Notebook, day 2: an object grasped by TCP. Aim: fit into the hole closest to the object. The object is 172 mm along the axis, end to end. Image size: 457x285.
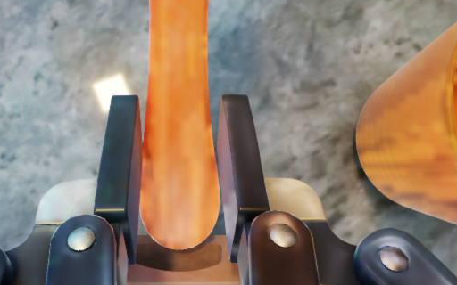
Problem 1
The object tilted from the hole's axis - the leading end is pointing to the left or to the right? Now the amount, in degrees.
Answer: 0°
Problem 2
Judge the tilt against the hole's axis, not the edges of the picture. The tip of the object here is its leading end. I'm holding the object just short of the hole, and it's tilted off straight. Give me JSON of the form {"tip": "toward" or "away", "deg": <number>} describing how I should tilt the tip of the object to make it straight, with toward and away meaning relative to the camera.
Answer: {"tip": "toward", "deg": 9}
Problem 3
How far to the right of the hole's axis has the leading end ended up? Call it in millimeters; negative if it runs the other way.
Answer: 0
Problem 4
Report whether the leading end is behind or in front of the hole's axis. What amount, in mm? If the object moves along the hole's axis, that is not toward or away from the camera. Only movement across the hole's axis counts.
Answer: 2 mm behind
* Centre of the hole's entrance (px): x=177, y=256
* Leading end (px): x=178, y=242
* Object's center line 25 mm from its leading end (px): x=179, y=183
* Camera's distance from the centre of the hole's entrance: 15.3 cm
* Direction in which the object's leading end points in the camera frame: [-0.04, 0.81, 0.59]
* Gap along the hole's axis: 4 mm
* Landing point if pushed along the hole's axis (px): x=177, y=253
